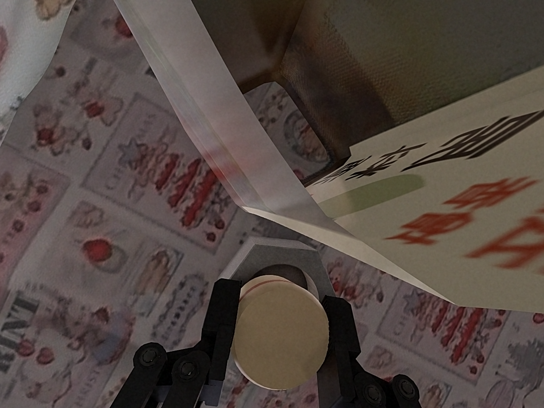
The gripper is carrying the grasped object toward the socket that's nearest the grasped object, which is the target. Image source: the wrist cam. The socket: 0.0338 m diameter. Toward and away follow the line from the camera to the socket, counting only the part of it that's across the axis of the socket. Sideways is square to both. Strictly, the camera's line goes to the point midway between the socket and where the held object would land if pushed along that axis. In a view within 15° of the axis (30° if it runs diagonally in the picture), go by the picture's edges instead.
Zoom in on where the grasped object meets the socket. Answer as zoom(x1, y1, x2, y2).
zoom(170, 200, 340, 370)
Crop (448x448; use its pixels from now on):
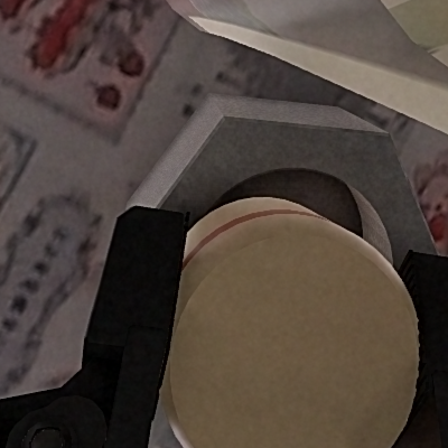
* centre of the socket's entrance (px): [290, 273]
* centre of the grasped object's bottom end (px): [261, 298]
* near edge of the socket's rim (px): [248, 177]
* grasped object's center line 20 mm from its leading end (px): [280, 335]
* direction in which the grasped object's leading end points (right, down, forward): [-0.13, 0.13, 0.98]
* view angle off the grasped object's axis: 14.5°
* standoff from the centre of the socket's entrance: 6 mm
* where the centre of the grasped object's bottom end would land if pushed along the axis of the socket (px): [256, 284]

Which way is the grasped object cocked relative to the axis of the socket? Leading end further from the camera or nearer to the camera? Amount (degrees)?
7.1° further

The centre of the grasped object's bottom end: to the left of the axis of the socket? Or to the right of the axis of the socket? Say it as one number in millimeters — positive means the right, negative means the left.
-6

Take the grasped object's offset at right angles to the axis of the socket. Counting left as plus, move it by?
-6 mm
